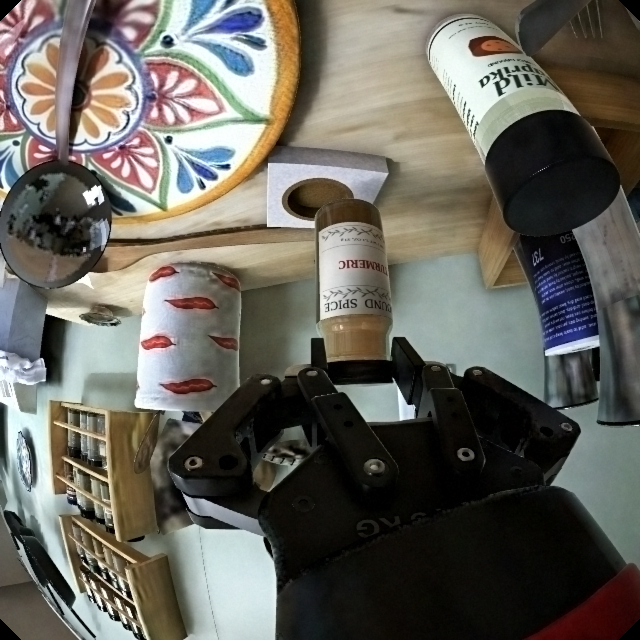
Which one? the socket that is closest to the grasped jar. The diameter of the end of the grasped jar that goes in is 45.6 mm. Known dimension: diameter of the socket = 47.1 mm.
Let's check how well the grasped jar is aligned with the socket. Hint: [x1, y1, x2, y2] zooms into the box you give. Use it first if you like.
[120, 60, 500, 440]
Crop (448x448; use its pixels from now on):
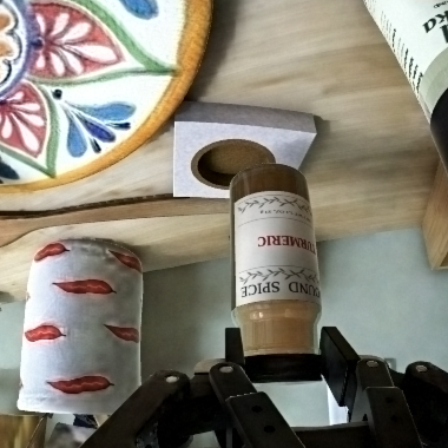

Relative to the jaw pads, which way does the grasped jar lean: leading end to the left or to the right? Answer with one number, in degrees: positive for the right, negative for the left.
+0.1

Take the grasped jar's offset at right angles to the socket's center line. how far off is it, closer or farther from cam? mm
closer, 15.9 mm

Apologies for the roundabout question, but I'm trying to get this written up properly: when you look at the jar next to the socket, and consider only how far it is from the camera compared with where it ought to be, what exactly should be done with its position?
Move it farther from the camera

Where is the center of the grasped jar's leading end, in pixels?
(268, 184)

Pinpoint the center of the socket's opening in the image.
(233, 166)

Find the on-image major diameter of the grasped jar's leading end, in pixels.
77

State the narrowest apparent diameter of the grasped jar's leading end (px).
43

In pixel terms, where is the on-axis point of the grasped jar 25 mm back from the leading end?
(271, 221)

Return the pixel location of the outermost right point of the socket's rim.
(269, 164)

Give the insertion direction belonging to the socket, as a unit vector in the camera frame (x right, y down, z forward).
[-0.04, -0.96, 0.26]

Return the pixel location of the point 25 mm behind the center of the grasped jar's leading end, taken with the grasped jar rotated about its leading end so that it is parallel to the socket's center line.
(272, 221)

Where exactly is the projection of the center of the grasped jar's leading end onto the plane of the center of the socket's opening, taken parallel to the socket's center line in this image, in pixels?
(264, 149)

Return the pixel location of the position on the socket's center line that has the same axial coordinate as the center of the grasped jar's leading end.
(234, 201)
